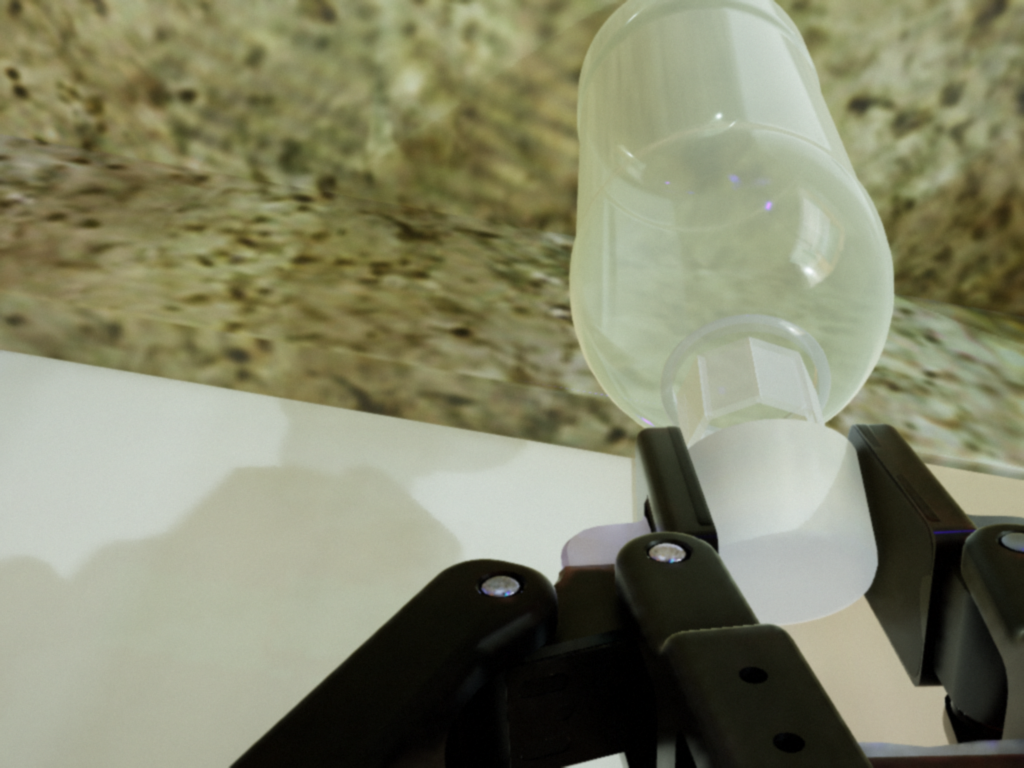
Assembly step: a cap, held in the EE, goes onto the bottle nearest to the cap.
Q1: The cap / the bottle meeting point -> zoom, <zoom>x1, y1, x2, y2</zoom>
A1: <zoom>580, 300, 940, 660</zoom>
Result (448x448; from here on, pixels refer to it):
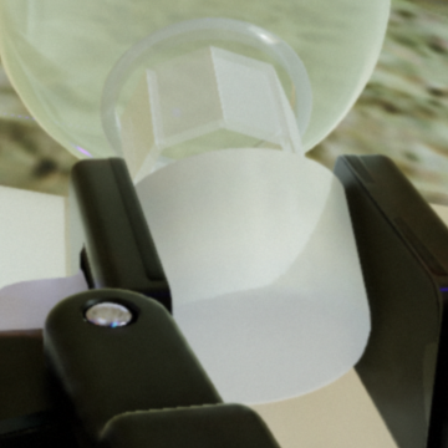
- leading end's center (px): [228, 215]
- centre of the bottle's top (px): [219, 191]
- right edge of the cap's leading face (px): [347, 198]
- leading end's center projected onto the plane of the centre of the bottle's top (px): [224, 191]
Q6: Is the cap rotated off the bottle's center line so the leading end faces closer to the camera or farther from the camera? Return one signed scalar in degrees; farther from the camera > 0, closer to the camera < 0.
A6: -16
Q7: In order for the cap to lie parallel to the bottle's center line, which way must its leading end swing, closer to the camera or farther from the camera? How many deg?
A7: farther, 16°
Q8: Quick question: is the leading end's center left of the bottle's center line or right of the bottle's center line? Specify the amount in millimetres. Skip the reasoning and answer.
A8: right, 0.6 mm
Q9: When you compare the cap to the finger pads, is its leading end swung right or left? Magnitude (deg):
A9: right, 1°
